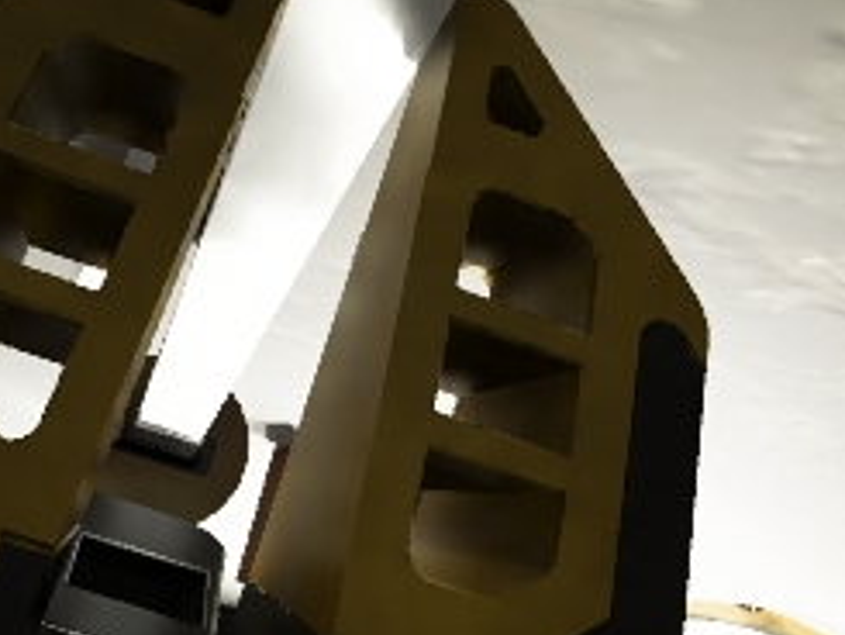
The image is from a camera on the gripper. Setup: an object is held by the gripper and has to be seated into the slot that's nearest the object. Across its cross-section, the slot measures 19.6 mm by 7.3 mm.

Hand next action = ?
Tilt the object's back end 2 degrees left and 6 degrees down in the image, pivoting on its leading end. Then slide it straight in.
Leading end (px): (167,430)
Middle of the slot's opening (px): (160,442)
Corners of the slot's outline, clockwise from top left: (122,413), (208,440), (198,471), (112,445)
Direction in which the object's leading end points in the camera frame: [-0.21, 0.23, 0.95]
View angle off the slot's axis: 8 degrees
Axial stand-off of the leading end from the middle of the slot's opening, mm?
Unclear when looking along the axis: about 4 to 35 mm. A look from the side would settle it.
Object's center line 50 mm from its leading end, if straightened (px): (186,393)
